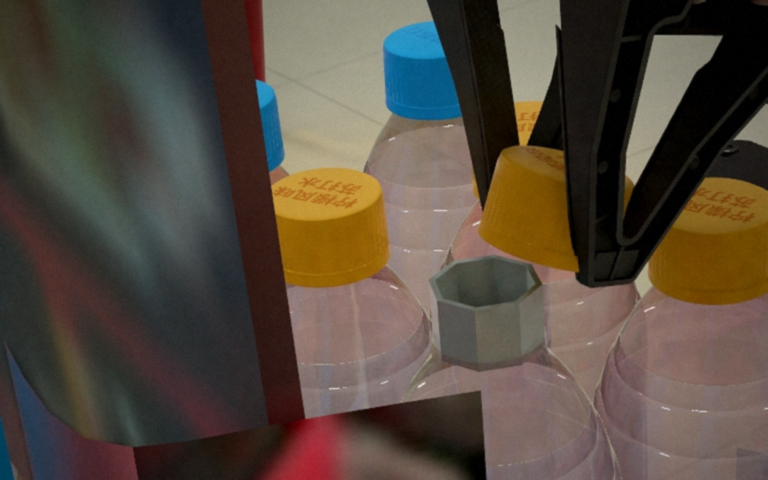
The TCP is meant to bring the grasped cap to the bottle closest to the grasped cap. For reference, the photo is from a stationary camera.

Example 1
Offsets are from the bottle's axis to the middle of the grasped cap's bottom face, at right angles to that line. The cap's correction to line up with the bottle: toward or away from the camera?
Away
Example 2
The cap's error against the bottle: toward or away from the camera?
Toward
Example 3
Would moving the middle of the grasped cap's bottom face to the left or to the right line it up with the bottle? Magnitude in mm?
14.0 mm left
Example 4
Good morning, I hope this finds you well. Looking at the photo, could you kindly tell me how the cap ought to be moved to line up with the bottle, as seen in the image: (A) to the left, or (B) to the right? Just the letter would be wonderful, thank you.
A
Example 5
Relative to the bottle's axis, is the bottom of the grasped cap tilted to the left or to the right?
left
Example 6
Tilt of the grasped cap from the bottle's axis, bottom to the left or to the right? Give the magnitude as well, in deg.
17° left
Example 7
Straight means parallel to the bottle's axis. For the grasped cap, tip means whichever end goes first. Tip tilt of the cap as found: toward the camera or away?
As found, the tip is tilted 12° toward the camera.
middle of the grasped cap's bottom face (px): (546, 247)
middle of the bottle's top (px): (484, 281)
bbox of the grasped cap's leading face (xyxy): [477, 222, 615, 273]
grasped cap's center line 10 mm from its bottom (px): (558, 204)
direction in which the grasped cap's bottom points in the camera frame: [-0.23, 0.94, 0.27]
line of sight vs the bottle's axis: 61°
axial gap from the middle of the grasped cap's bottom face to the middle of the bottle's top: 10.6 mm
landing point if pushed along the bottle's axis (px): (548, 289)
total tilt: 21°
